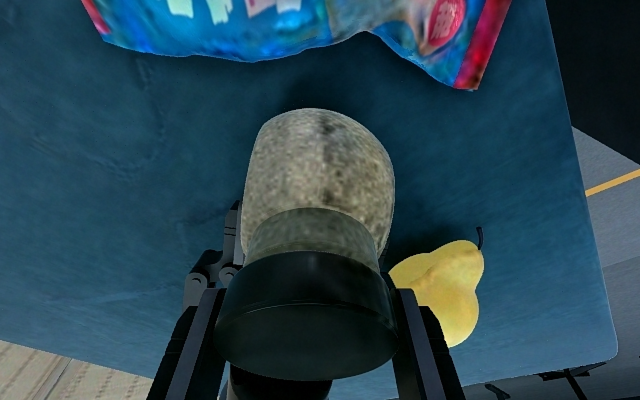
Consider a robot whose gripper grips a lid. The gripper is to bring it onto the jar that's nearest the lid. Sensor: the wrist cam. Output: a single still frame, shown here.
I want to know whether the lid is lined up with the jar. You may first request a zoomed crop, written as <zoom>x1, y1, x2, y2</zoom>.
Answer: <zoom>150, 120, 430, 400</zoom>
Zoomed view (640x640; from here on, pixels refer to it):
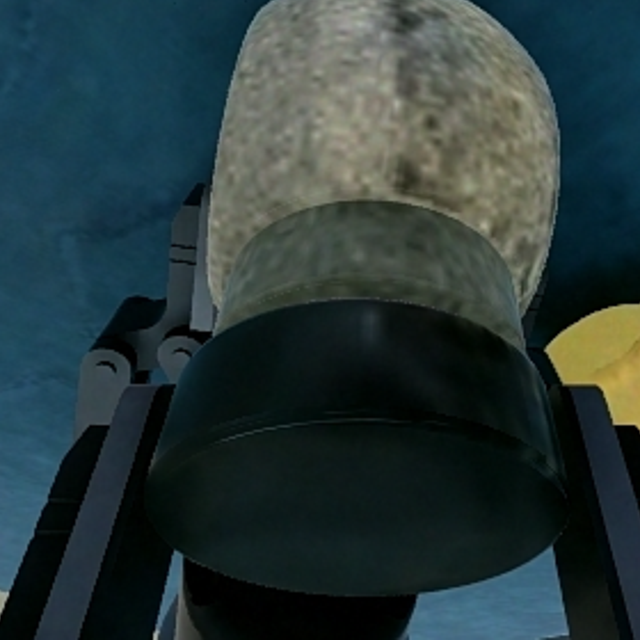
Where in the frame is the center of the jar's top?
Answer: [367, 381]
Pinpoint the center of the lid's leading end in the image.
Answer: [362, 413]
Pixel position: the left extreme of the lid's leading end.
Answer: [179, 407]
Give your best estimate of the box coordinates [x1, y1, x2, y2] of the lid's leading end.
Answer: [177, 294, 546, 493]
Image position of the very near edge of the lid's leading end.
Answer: [368, 293]
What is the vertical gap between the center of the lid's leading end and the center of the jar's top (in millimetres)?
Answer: 4.9 mm
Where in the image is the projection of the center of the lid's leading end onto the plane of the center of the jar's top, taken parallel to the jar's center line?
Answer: [364, 386]
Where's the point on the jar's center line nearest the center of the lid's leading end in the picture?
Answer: [366, 408]
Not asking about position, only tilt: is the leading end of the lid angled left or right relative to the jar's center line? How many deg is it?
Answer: Left, 1 degree
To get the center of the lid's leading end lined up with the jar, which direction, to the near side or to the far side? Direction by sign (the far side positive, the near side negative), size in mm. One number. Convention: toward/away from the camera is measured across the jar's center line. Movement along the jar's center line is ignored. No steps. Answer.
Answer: -1.6
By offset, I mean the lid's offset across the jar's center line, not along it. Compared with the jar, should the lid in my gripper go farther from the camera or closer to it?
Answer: It should go closer to the camera.
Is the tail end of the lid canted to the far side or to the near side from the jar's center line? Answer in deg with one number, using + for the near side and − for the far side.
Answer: 2
